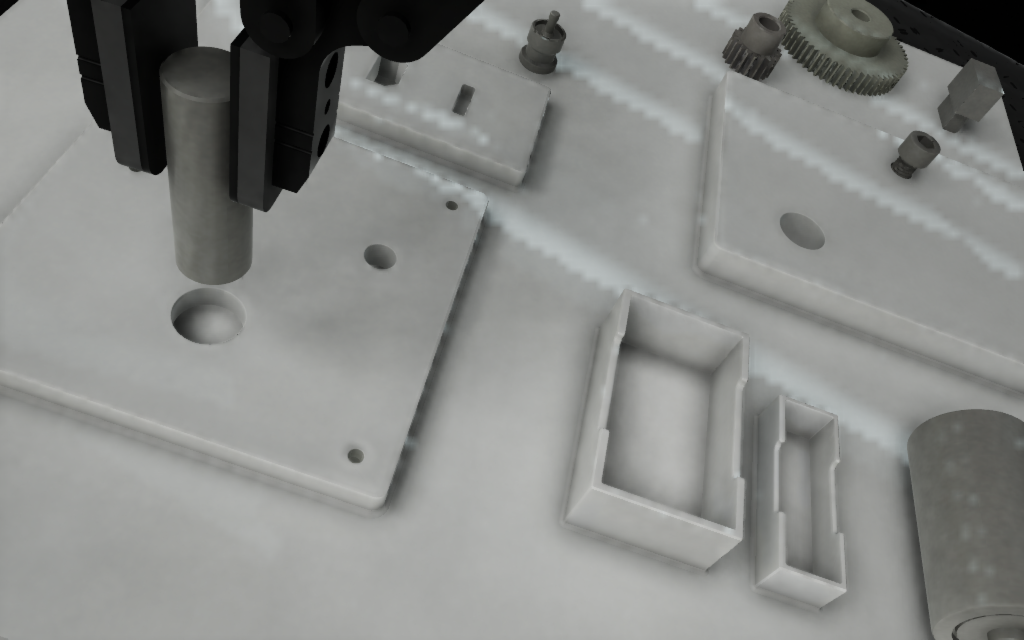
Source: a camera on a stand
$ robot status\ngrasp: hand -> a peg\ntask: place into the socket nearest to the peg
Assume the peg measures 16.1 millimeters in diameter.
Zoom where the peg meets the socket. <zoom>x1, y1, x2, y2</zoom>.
<zoom>50, 110, 490, 550</zoom>
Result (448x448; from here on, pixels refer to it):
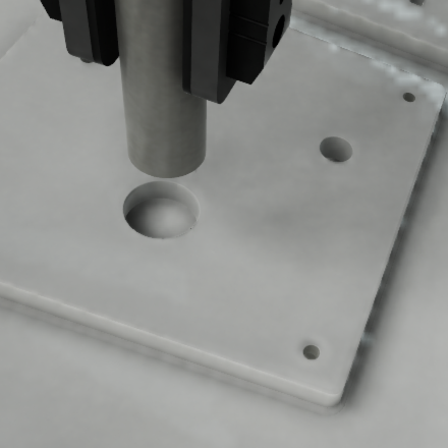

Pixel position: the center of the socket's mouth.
(161, 208)

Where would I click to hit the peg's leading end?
(167, 151)

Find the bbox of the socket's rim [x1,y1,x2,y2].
[123, 181, 199, 237]

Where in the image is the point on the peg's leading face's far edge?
(168, 124)

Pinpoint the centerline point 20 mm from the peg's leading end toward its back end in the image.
(164, 84)

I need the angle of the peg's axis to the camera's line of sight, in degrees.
42

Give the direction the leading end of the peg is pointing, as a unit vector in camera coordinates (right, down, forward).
[-0.23, 0.62, 0.75]

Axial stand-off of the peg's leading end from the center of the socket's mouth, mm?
25.5 mm

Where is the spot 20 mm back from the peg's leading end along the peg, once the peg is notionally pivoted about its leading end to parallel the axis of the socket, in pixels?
(170, 87)

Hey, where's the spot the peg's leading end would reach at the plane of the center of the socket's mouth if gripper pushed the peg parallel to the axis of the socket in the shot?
(164, 220)

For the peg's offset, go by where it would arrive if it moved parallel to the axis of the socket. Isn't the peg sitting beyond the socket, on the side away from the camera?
No

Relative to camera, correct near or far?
Far

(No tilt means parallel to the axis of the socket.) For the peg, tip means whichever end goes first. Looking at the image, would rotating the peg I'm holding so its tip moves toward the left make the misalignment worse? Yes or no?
No

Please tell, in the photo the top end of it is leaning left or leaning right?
left

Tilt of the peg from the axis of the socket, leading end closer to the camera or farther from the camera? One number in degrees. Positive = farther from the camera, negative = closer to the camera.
-2
